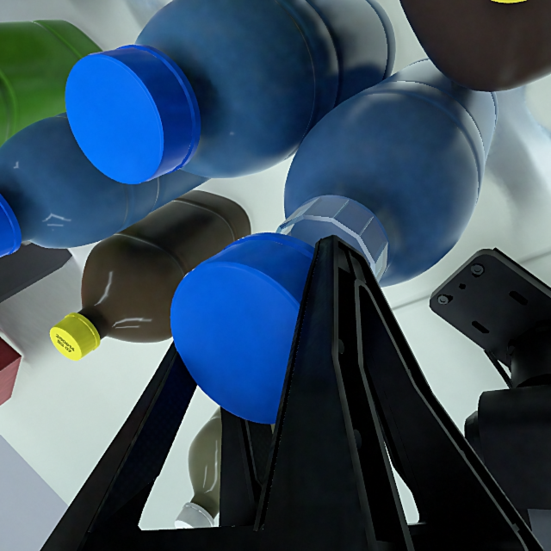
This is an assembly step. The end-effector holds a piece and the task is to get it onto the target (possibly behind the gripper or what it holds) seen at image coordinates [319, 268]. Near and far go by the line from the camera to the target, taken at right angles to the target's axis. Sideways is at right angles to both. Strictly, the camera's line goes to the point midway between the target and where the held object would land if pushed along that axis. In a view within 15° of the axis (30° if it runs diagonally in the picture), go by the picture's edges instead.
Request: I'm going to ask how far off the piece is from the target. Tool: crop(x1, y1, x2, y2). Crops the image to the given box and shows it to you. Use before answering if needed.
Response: crop(160, 80, 460, 380)
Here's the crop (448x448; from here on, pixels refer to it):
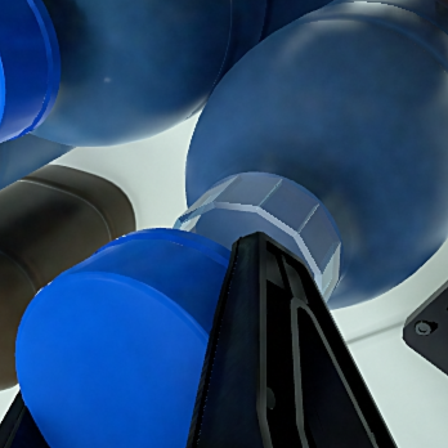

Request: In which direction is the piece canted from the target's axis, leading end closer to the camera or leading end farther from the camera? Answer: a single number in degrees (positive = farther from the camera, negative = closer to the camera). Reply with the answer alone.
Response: 6

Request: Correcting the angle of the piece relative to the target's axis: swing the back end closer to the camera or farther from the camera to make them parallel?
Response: Farther

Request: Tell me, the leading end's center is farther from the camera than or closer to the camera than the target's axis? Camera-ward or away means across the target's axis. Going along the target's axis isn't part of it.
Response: Closer

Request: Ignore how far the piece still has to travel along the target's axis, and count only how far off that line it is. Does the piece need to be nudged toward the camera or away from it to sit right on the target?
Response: Away from it

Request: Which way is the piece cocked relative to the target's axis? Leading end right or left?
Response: Right

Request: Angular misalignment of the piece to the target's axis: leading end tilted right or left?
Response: Right
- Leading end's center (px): (177, 348)
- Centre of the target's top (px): (237, 281)
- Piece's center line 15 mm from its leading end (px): (131, 388)
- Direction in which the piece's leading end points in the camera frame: [0.48, -0.34, 0.81]
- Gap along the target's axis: 29.7 mm
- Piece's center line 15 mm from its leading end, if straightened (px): (136, 401)
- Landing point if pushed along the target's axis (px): (238, 270)
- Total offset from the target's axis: 2.7 mm
